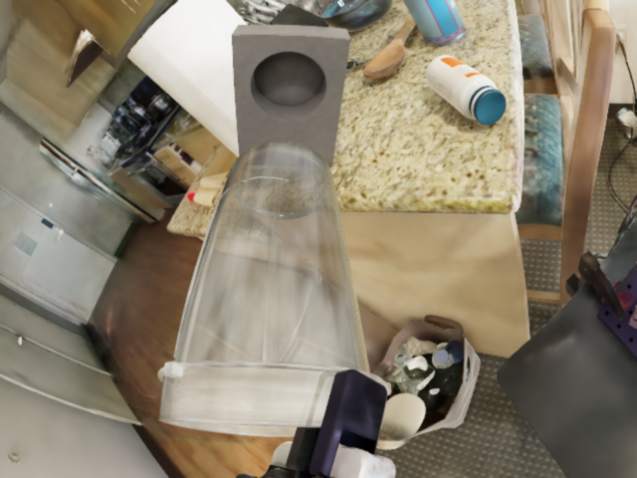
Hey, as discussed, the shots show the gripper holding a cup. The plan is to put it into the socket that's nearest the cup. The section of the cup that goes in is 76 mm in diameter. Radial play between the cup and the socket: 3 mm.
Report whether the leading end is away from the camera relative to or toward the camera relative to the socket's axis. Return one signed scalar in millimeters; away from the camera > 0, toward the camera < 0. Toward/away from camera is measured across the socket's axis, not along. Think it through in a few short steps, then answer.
Leading end at [281, 180], socket at [288, 86]
Gap along the axis ≈ 160.8 mm
Pushed straight in, it lands at [288, 83]
Its miss has a component of 3.1 px toward the camera
Scale that way ≈ 0.82 px/mm
Offset = 3.1 / 0.82 = 3.8 mm
So: -3.8
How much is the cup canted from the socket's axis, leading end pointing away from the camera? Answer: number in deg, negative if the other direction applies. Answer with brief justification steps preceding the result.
Leading end at [281, 180]
50 mm back along its center line: [277, 238]
If it were straight, that would be at [277, 236]
The difference has a component of 2.3 px away from the camera
At about 1.07 px/mm, that's 2.3 / 1.07 = 2.1 mm
Its rear end leans asin(2.1 / 50) = 2° that way, so its leading end points toward the camera
So: -2
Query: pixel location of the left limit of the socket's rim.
[250, 84]
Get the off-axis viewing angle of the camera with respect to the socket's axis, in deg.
25
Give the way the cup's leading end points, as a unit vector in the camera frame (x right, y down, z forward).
[-0.03, -0.80, 0.59]
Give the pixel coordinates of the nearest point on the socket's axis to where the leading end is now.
[281, 184]
